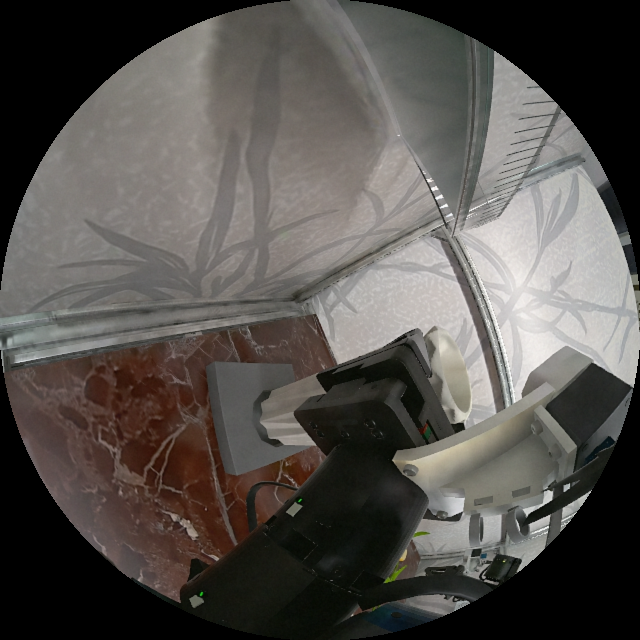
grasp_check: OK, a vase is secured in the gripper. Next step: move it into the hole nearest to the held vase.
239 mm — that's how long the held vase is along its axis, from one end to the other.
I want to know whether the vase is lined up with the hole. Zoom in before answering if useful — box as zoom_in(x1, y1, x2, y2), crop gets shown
zoom_in(230, 210, 570, 550)
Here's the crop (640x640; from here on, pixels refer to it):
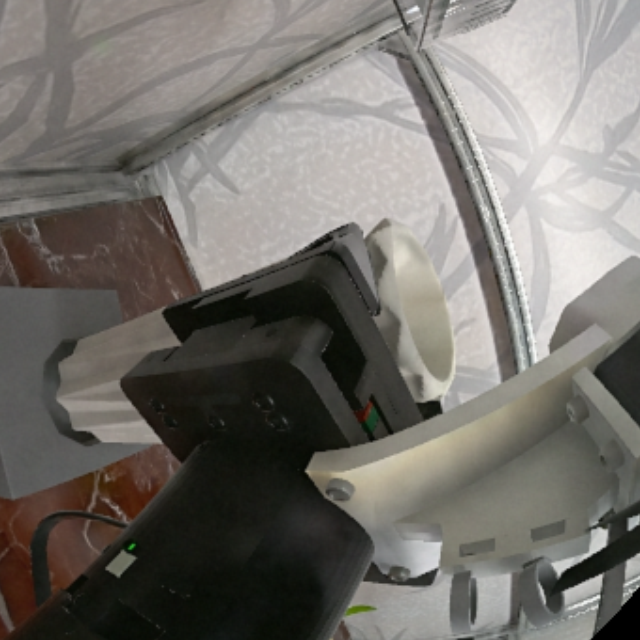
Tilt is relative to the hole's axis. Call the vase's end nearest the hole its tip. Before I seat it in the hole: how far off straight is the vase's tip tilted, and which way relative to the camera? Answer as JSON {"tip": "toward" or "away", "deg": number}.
{"tip": "away", "deg": 15.1}
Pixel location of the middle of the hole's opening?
[87, 390]
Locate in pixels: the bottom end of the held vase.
[103, 388]
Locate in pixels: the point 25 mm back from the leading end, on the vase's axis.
[120, 385]
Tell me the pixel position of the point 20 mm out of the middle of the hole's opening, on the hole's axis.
[105, 388]
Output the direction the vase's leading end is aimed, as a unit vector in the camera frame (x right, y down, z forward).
[-0.61, 0.42, 0.67]
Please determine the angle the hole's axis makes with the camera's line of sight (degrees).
42.2
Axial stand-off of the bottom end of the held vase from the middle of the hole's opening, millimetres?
14.4 mm
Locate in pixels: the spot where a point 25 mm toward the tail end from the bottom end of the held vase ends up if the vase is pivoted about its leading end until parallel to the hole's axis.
[127, 384]
